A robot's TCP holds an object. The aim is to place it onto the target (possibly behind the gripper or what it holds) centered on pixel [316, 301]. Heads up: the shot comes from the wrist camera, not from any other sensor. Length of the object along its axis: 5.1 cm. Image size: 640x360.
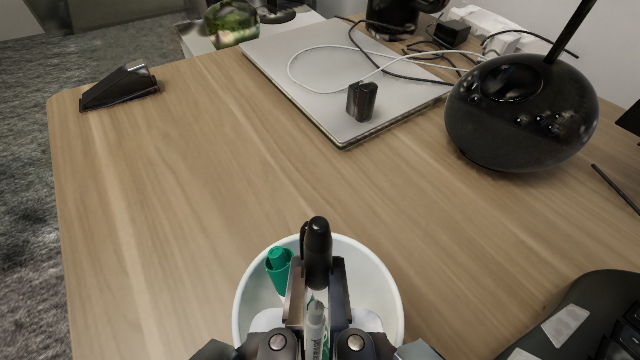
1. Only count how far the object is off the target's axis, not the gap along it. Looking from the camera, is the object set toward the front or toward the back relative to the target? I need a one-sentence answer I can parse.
It is set toward the back.
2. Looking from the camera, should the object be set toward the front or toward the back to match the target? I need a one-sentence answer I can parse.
It should be set toward the front.
